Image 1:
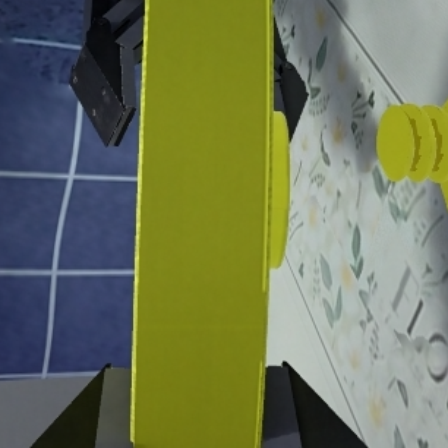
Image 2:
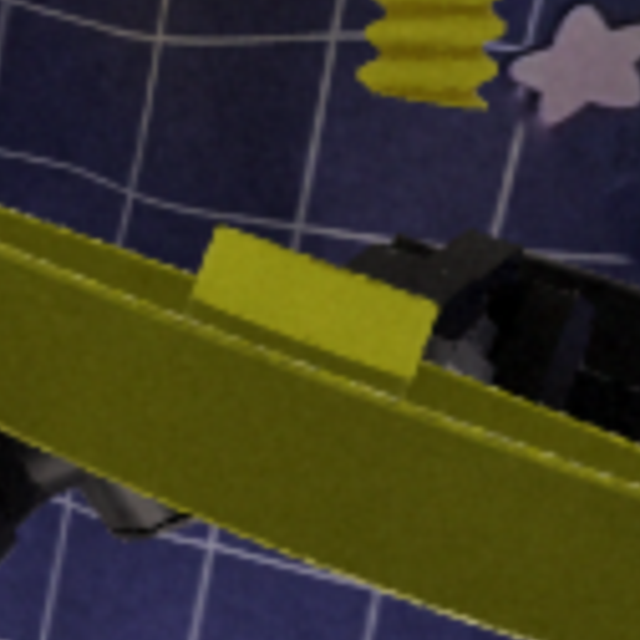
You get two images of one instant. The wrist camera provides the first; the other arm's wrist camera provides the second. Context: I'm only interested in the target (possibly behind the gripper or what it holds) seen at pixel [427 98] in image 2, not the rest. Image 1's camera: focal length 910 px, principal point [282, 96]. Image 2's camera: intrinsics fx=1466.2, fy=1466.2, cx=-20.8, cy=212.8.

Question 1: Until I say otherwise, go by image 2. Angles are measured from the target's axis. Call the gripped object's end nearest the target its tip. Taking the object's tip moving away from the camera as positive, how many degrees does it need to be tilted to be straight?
-11°

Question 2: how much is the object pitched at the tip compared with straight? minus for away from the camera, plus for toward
-11°

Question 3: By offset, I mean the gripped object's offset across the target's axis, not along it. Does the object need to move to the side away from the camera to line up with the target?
No

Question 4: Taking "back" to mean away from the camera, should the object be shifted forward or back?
forward

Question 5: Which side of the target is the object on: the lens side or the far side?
the far side

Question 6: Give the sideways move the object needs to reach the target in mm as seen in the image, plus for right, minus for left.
+11.8 mm

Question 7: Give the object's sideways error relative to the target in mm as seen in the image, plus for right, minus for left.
-11.8 mm

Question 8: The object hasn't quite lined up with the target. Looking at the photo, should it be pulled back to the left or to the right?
It should be pulled back to the right.

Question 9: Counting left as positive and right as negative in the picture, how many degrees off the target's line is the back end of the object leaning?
10°

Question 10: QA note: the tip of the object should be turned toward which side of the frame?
Left

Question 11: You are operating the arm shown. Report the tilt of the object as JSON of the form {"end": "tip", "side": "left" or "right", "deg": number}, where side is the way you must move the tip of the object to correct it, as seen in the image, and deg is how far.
{"end": "tip", "side": "left", "deg": 10}
